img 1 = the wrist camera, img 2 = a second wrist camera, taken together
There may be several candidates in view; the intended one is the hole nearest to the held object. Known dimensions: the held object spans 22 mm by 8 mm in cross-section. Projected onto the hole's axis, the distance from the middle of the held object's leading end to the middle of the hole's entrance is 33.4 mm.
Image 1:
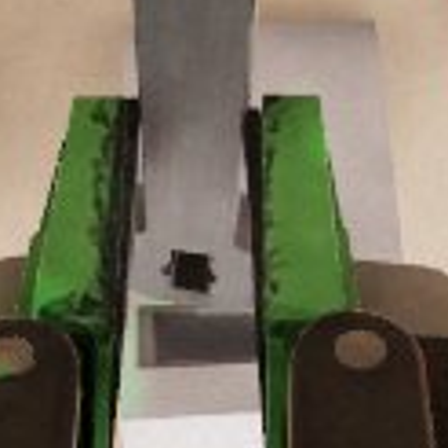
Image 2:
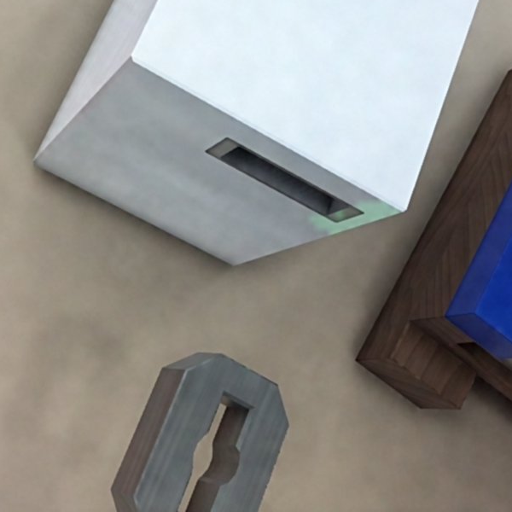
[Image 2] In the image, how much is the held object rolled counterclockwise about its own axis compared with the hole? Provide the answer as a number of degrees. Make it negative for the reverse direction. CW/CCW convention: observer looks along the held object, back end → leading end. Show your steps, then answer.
Across its leading end, its midline runs from [202, 348] to [271, 387]
Matched to the hole, that would run from [198, 348] to [276, 387]
So it's rolled about 12° clockwise
=> -12

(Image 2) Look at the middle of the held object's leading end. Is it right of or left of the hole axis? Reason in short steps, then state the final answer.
Leading end at [237, 368], hole at [284, 182]
Gap along the axis ≈ 33.4 mm
Pushed straight in, it lands at [306, 190]
Its miss has a component of 23.9 px right
Scale that way ≈ 5.71 px/mm
Offset = 23.9 / 5.71 = 4.2 mm
=> Right

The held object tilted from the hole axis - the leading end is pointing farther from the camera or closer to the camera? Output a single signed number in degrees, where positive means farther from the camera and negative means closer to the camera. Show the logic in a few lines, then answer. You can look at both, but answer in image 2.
If it were straight, the held object would be seen about 80° from end-on
It's seen about 79° from end-on
Its back end leans 80 - 79 = 1° closer to the camera, so its leading end points farther from the camera
=> 1
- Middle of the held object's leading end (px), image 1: [193, 280]
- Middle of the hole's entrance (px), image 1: [216, 332]
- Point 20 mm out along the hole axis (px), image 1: [217, 296]
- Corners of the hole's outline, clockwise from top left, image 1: [151, 311], [278, 304], [281, 355], [152, 362]
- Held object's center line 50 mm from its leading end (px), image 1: [196, 154]
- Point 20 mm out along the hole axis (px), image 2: [243, 285]
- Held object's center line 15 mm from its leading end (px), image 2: [203, 456]
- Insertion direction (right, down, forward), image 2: [0.35, -0.87, 0.35]
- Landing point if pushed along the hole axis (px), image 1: [194, 342]

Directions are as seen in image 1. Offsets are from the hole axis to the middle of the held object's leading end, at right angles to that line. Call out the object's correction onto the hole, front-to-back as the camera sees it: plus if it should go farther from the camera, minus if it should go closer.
+1.6 mm

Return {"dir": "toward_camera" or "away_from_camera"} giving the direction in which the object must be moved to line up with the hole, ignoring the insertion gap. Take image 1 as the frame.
{"dir": "away_from_camera"}
